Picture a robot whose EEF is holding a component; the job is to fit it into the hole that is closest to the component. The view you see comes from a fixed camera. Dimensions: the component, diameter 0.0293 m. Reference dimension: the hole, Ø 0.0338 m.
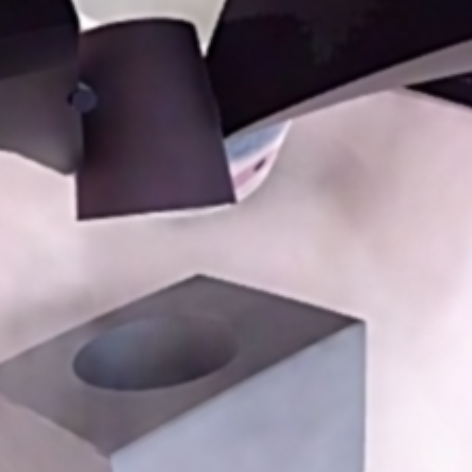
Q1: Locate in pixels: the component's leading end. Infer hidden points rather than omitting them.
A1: (156, 210)

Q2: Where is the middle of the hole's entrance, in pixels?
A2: (156, 349)

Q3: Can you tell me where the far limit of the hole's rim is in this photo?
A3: (152, 318)

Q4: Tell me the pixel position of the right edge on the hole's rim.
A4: (241, 337)

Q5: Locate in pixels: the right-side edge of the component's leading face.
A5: (237, 202)

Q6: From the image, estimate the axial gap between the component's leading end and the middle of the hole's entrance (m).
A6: 0.0280 m

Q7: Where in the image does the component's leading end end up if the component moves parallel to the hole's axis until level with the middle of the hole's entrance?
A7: (177, 343)

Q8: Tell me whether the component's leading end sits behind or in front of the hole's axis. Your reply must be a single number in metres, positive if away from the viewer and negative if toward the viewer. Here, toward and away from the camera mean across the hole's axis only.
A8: +0.0013

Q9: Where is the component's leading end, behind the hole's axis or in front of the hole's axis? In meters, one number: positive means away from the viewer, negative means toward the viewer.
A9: +0.0013

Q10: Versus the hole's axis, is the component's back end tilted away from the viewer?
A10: Yes

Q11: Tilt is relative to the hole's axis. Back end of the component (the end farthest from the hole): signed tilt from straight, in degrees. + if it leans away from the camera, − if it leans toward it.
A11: 12°

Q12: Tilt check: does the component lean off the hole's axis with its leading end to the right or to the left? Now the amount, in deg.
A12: Left, 3°

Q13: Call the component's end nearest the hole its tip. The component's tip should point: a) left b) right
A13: b
